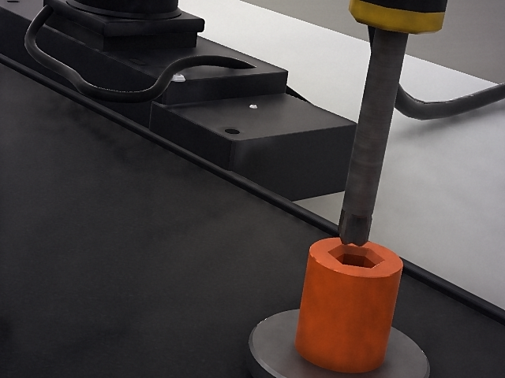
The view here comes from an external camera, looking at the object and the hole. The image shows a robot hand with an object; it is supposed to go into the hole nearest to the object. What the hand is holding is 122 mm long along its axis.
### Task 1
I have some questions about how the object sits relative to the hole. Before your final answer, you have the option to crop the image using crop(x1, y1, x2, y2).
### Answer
crop(270, 120, 460, 310)
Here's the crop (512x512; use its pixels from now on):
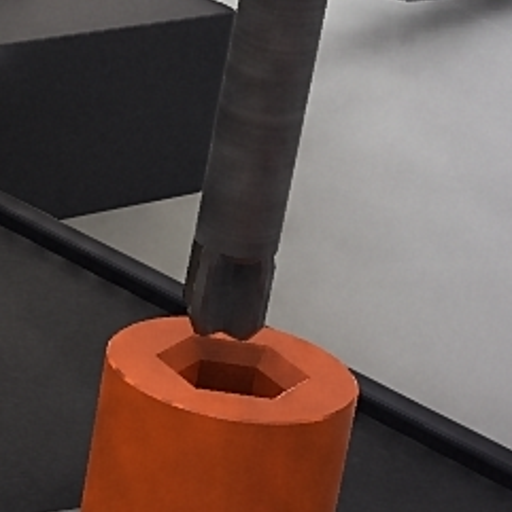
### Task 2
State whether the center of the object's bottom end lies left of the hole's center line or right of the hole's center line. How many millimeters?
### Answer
Left, 2.1 mm
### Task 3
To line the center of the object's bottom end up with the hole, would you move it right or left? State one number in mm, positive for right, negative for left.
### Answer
+2.1
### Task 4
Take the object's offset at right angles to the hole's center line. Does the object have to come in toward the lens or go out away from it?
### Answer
out
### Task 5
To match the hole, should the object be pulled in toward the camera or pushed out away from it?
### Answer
Pushed out
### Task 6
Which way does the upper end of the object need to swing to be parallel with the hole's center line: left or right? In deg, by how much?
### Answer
Left, 1 degree
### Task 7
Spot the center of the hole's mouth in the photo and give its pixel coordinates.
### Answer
x=232, y=366
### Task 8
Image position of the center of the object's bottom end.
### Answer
x=219, y=329
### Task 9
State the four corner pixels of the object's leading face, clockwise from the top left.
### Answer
x=181, y=311, x=249, y=320, x=258, y=346, x=188, y=338
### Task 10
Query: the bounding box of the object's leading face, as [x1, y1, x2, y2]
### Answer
[181, 311, 258, 346]
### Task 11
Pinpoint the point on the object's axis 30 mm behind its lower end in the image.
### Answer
x=270, y=65
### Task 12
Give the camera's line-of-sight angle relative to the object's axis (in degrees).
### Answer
69 degrees
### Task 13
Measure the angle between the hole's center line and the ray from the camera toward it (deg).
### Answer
67 degrees
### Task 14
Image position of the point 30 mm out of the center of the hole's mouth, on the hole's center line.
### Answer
x=278, y=111
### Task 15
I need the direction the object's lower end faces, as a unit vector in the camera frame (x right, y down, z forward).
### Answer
[-0.15, 0.93, 0.33]
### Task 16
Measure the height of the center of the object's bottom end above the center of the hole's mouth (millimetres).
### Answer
6.5 mm
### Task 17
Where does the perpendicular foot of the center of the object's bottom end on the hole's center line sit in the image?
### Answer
x=242, y=312
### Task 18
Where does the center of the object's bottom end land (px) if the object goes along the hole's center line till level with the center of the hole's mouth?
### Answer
x=209, y=384
